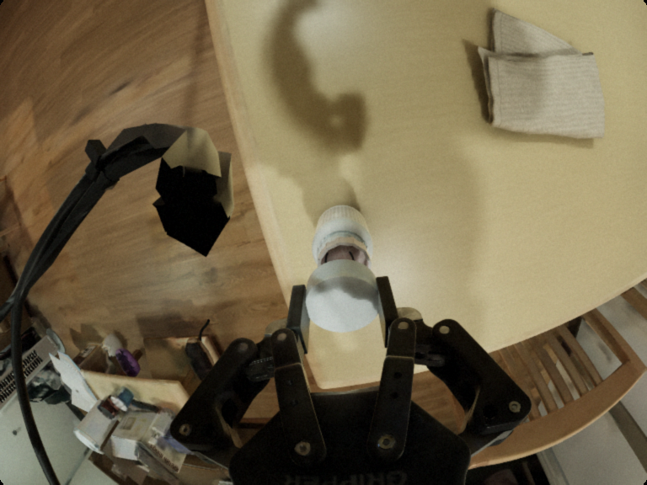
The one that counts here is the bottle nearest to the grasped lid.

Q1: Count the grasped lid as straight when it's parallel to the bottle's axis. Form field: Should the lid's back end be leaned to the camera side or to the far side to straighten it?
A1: The back end should be leaned 9° to the camera side.

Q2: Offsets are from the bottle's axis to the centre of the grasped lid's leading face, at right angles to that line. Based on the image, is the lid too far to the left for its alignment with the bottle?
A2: Yes

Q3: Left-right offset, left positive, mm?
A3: 2 mm

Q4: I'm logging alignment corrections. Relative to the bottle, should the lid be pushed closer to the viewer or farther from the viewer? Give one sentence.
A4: It should be pushed closer to the viewer.

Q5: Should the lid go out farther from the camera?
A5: No

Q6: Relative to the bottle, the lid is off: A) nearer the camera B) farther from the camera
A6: B
